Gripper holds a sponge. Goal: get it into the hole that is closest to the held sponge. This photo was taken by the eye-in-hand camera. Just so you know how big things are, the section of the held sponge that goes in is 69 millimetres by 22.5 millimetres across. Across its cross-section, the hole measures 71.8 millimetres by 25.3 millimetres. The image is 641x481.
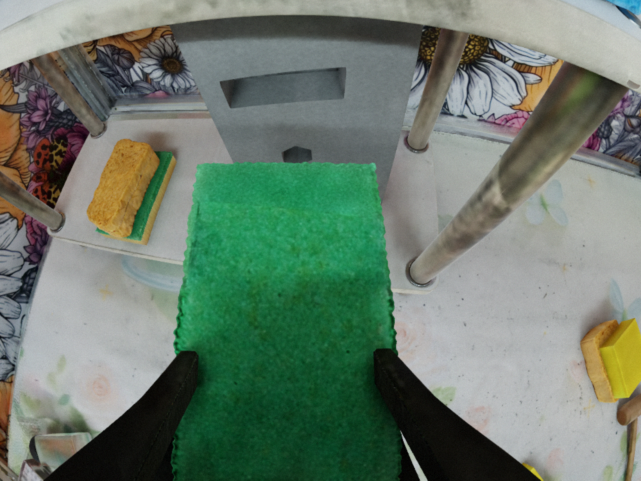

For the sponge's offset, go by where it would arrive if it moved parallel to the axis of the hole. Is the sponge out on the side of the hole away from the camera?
No
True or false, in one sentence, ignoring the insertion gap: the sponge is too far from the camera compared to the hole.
False, it is not too far from the camera.
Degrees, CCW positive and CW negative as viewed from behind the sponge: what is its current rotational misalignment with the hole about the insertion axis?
-7°
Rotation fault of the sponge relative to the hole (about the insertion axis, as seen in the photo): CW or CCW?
CW
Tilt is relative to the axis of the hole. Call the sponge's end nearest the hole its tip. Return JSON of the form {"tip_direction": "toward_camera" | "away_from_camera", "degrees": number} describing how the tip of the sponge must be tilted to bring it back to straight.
{"tip_direction": "toward_camera", "degrees": 2}
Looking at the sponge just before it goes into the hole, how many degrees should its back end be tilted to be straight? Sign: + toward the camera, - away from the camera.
-2°
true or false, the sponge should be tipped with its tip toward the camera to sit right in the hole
true
